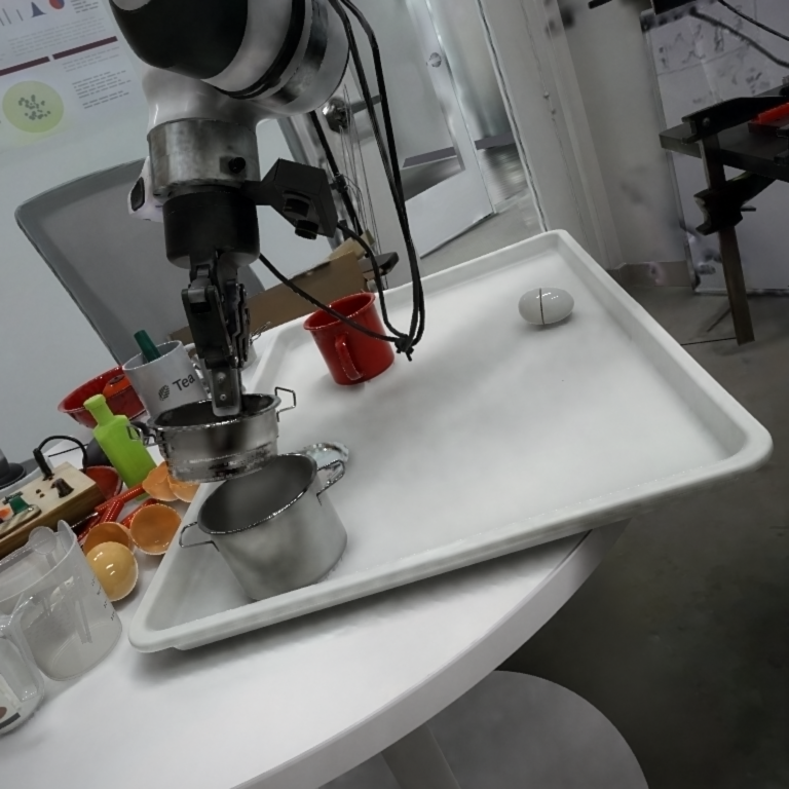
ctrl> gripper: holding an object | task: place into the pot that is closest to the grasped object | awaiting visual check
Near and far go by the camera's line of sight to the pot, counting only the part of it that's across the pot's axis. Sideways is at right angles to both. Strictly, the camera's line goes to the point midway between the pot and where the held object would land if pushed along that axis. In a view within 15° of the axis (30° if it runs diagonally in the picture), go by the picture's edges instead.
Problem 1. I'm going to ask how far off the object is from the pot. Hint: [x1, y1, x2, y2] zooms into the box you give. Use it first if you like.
[130, 340, 370, 580]
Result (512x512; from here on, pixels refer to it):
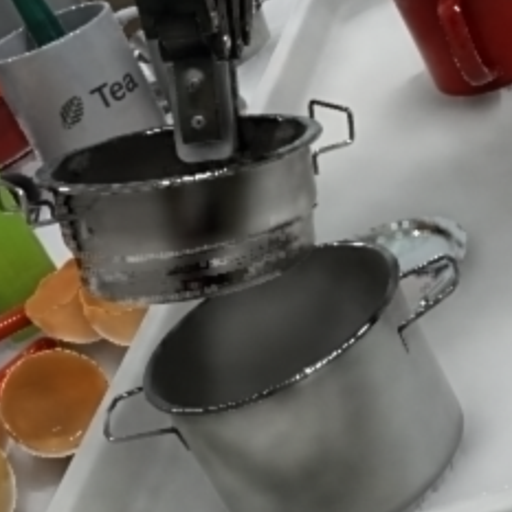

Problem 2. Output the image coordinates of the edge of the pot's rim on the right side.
(385, 256)

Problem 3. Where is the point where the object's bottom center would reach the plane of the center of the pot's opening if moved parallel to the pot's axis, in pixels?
(223, 305)

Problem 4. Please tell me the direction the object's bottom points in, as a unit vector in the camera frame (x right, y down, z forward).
[0.12, 0.97, 0.21]

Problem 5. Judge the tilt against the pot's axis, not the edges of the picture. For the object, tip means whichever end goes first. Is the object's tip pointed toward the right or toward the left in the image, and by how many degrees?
Toward the left, 17.4°

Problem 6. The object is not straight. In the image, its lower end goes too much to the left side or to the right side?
left

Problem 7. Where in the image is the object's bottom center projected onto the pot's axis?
(249, 281)

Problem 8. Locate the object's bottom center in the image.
(202, 267)

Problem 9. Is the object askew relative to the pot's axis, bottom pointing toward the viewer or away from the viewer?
toward

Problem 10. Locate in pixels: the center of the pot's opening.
(270, 320)

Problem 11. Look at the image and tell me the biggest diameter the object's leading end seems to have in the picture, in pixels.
231

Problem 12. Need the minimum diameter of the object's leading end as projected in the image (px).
61

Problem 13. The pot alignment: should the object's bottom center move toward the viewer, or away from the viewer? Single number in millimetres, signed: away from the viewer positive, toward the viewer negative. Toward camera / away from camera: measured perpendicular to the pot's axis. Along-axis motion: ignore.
-31.8

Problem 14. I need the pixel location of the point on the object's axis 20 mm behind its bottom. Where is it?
(192, 214)

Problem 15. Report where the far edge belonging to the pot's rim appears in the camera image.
(245, 276)
